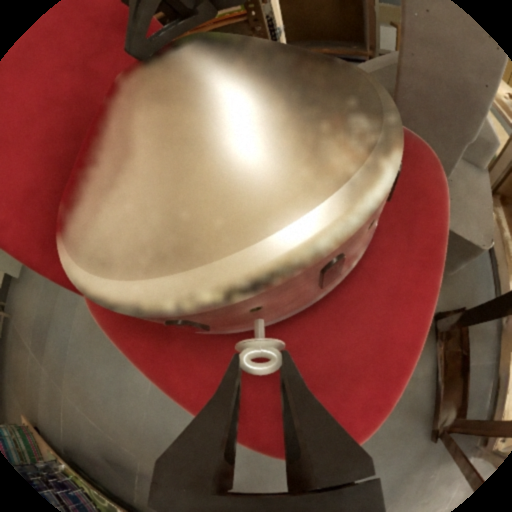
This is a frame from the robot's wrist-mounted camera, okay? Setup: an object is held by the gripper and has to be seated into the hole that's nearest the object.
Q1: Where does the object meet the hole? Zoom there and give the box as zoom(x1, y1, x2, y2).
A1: zoom(210, 290, 310, 390)
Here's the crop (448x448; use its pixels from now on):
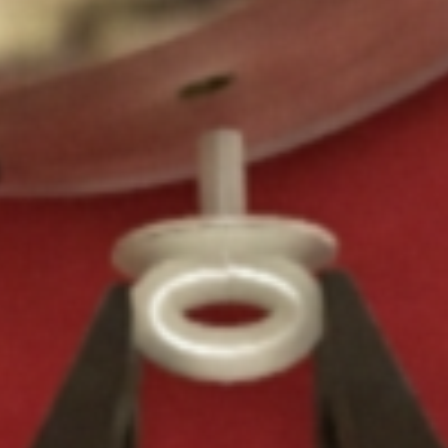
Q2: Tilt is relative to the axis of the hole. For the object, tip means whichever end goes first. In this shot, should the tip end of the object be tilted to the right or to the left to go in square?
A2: It should be tilted to the left.
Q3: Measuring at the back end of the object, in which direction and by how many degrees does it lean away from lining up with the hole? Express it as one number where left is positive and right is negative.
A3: +14°
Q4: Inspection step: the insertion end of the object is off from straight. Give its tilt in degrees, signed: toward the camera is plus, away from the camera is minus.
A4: -15°
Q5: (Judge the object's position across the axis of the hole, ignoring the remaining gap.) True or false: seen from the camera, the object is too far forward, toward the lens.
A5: False
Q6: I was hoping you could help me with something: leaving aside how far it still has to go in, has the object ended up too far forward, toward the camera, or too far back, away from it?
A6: back
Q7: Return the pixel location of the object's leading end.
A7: [220, 138]
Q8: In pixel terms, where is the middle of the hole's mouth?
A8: [206, 88]
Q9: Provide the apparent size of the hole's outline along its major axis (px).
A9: 52
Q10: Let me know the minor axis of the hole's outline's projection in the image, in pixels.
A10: 11
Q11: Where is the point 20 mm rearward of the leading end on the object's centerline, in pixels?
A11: [225, 287]
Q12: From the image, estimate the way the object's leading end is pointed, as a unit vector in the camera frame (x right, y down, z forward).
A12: [-0.03, -0.76, 0.65]
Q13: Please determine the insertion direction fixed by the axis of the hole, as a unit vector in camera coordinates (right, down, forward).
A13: [-0.30, -0.85, 0.44]
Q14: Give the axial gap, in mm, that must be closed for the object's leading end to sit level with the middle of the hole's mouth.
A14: 5.1 mm
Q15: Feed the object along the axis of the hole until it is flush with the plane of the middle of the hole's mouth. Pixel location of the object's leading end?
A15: [208, 101]
